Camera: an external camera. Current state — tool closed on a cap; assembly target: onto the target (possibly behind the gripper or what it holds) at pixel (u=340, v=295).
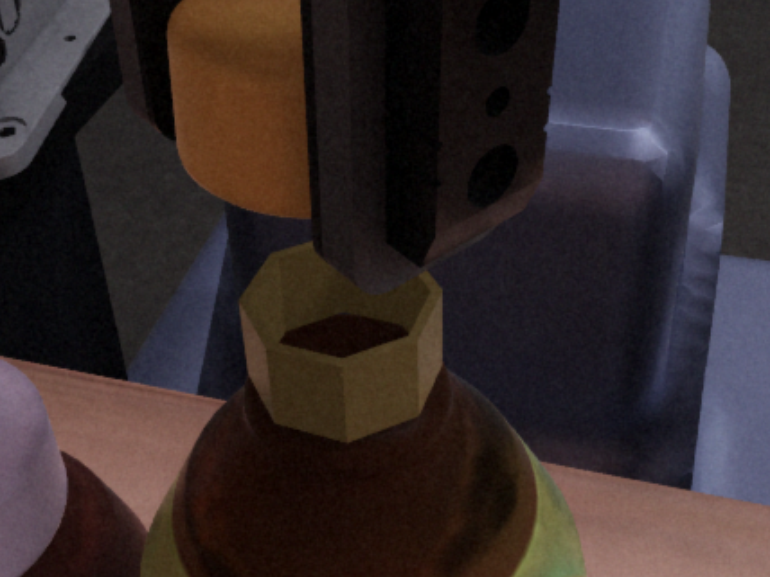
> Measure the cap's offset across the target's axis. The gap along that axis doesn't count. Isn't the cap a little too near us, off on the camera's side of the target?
Yes

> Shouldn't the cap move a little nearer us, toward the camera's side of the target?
No

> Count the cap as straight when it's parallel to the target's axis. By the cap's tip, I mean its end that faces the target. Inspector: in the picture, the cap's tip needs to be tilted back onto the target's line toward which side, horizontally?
Right

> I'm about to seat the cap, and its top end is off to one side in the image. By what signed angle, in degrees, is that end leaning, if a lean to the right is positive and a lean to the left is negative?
2°

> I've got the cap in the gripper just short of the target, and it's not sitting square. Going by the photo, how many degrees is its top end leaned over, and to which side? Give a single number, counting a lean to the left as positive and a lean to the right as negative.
-2°

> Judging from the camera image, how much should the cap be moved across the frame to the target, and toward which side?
1.7 mm toward the right

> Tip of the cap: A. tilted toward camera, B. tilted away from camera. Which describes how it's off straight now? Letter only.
A
